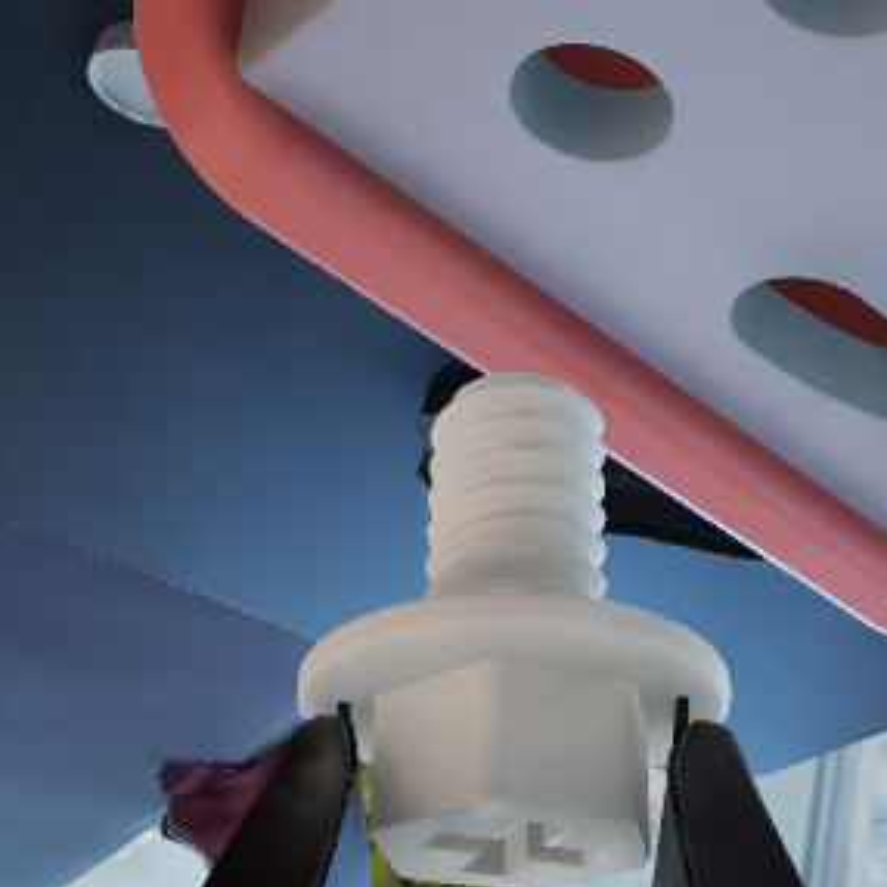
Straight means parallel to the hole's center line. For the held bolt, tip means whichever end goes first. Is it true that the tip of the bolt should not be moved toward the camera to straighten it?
No
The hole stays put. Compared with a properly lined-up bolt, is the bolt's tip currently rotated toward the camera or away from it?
The tip is rotated 2° away from the camera.
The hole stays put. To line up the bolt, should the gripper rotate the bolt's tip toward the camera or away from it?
Rotate the tip 2° toward the camera.
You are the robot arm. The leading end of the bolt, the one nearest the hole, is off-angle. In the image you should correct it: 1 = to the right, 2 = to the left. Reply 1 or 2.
1
